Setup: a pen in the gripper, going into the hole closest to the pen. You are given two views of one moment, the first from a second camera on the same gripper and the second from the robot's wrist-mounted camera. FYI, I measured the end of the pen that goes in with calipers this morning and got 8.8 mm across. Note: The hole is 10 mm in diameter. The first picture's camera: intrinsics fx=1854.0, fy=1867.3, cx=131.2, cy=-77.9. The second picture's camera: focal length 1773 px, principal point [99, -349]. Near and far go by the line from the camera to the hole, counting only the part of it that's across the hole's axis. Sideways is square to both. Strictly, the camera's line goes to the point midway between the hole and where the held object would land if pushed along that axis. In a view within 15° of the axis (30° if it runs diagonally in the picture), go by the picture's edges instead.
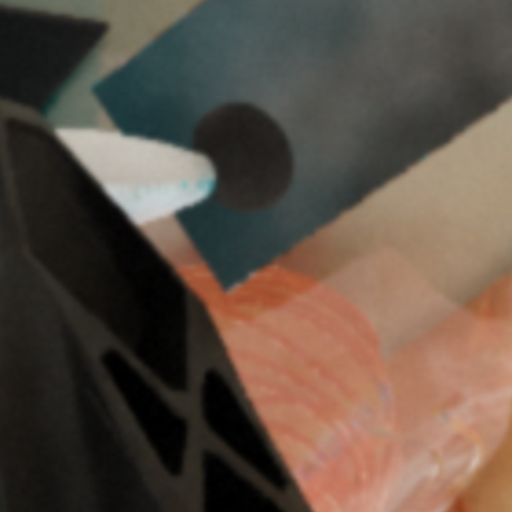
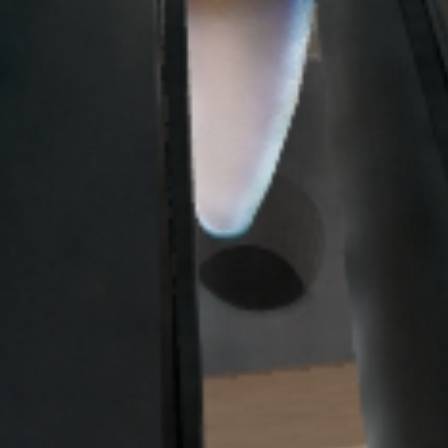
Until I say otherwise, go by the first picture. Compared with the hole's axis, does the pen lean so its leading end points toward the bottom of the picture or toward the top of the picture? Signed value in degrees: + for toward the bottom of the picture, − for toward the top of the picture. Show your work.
Leading end at [200, 176]
10 mm back along its center line: [135, 180]
If it were straight, that would be at [145, 207]
The difference has a component of 28.3 px toward the top of the picture
At about 12.2 px/mm, that's 28.3 / 12.2 = 2.3 mm
Its rear end leans asin(2.3 / 10) = 13° that way, so its leading end points toward the bottom of the picture
Answer: +13
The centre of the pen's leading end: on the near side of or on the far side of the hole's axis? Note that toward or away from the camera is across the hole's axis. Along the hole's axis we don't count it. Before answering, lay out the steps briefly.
The first picture: leading end at [200, 176], hole at [241, 157]
The second picture: leading end at [224, 218], hole at [255, 238]
Let g be the gap along the axis, d the offset away from the first picture's camera, and s the offset downward in the first picture
s ≈ -0.4 mm
In the first picture it looks 3.9 mm out along the axis: 0.5 g + 0.86 d = 3.9
In the second picture it looks -2.3 mm across the axis (right is positive): -0.99 d + 0.17 s = -2.3
Solving: g = 3.9 mm, d = 2.3 mm
Answer: far side
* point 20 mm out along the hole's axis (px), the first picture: [131, 220]
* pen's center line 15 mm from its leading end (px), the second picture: [232, 96]
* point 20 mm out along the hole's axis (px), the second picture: [267, 147]
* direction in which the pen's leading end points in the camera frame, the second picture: [0.01, 0.74, 0.68]
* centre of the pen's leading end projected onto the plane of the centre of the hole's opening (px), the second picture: [223, 233]
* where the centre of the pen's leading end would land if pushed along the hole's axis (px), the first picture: [220, 165]
